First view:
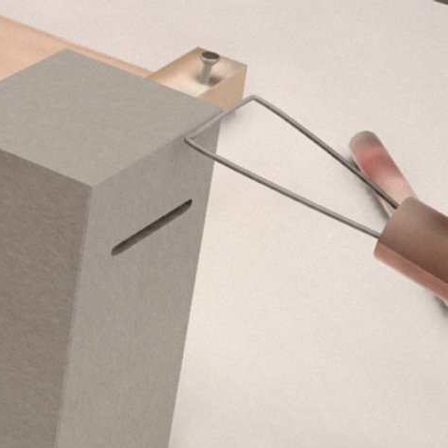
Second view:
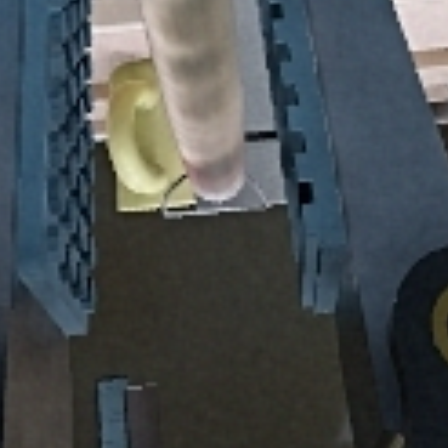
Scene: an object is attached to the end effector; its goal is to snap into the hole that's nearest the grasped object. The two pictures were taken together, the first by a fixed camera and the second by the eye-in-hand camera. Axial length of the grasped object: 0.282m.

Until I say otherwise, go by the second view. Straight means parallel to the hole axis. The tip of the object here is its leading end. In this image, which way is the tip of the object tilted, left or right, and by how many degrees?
Right, 3 degrees
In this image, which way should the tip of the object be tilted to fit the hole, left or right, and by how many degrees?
Left, 3 degrees
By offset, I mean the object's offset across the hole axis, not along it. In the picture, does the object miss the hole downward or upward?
It misses downward in the picture.
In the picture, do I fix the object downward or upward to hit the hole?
Fix it upward in the picture.
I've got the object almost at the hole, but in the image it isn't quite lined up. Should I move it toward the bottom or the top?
top
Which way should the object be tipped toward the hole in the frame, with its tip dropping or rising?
rising
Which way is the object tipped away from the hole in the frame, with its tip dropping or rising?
dropping
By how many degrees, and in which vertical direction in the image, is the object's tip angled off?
12° down
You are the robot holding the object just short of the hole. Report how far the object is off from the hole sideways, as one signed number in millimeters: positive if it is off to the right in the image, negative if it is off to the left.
-19.2 mm
